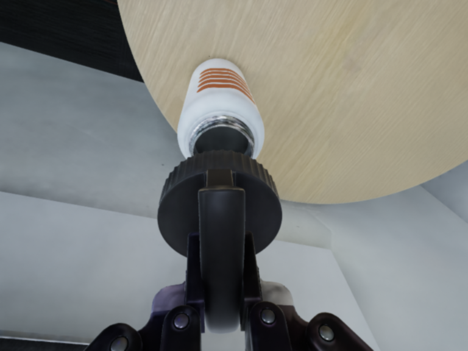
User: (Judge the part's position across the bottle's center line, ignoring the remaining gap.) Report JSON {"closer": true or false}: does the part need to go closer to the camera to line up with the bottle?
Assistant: {"closer": false}
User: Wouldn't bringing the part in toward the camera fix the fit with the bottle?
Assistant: No
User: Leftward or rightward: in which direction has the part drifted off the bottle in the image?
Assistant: Leftward
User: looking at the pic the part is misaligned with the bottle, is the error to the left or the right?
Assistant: to the left
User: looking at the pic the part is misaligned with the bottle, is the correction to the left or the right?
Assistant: to the right
